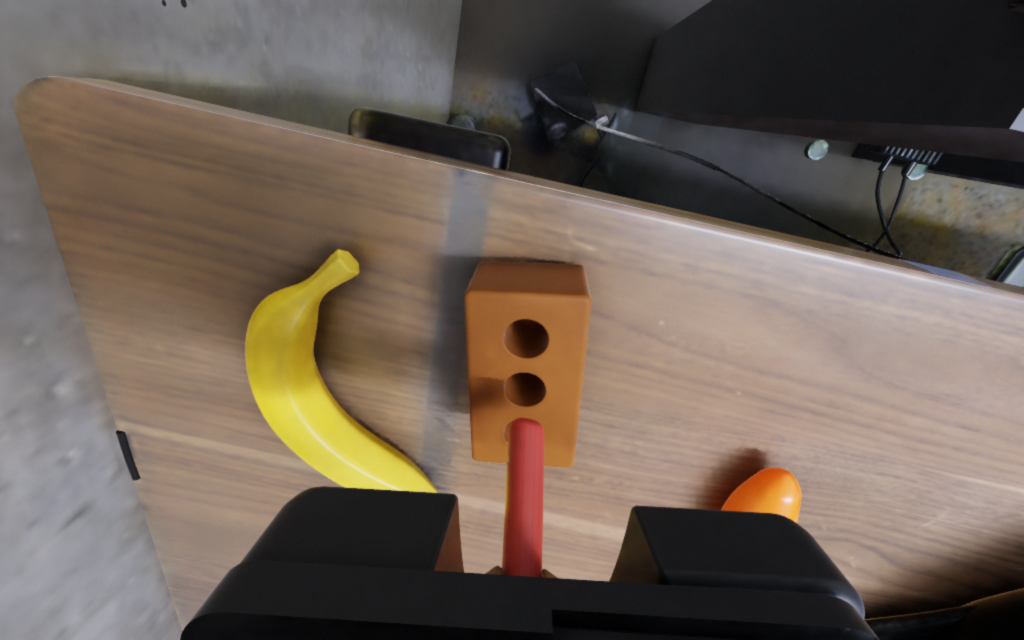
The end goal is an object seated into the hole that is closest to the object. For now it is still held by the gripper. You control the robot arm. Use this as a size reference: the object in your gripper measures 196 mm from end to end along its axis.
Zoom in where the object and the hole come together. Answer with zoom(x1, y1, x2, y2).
zoom(400, 330, 660, 590)
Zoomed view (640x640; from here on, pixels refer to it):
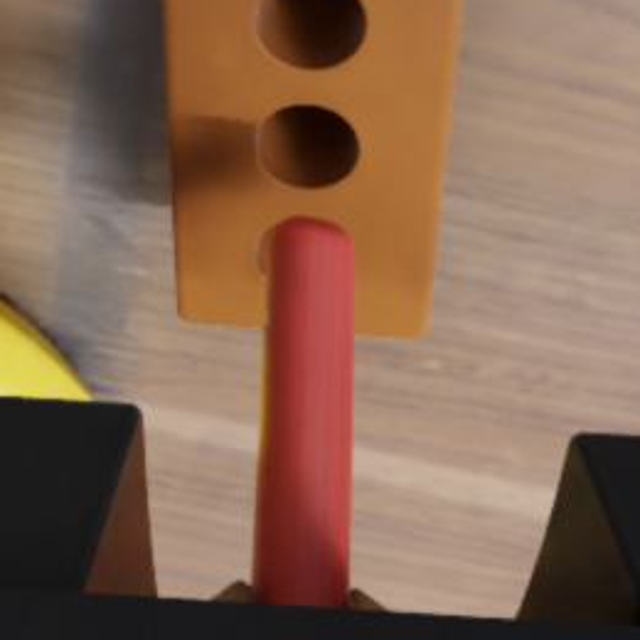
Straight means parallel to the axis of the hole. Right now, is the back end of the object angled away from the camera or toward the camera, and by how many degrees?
Away from the camera, 19.7 degrees
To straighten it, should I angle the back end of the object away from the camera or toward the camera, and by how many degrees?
Toward the camera, 19.7 degrees
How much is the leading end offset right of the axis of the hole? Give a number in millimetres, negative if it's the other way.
2.2
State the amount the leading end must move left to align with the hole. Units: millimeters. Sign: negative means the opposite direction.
2.2
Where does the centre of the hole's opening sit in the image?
(306, 148)
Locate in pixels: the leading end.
(311, 225)
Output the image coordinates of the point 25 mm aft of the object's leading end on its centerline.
(295, 366)
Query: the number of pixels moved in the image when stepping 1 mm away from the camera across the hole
4.2
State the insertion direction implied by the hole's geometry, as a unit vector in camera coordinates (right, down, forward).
[0.08, -0.45, 0.89]
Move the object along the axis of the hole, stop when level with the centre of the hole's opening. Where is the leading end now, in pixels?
(317, 149)
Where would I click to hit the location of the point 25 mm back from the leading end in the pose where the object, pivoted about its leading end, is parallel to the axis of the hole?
(302, 335)
